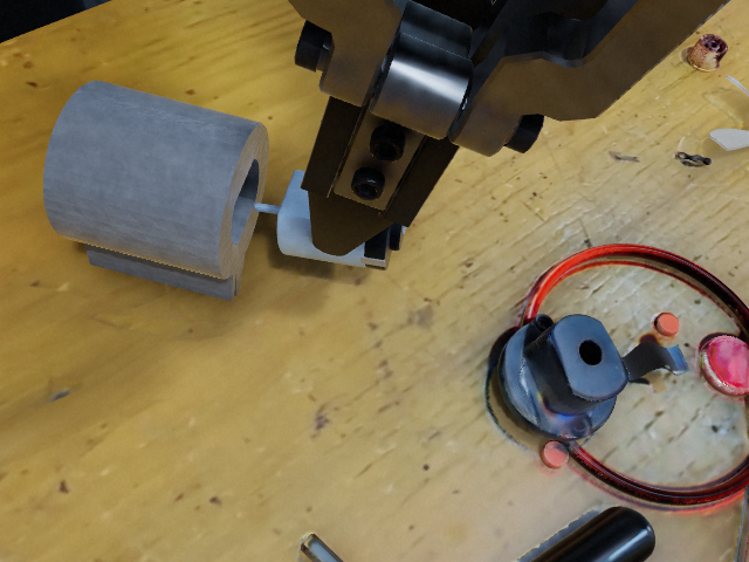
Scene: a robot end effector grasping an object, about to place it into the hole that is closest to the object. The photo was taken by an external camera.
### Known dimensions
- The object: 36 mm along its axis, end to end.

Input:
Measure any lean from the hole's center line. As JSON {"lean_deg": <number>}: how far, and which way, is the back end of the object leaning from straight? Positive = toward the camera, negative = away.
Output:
{"lean_deg": 7}

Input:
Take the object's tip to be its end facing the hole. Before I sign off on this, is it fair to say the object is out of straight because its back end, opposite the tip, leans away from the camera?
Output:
No

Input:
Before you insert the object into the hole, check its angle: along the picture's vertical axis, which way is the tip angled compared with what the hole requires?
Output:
Down

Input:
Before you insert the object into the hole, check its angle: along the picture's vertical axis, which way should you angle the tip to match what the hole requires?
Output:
Up
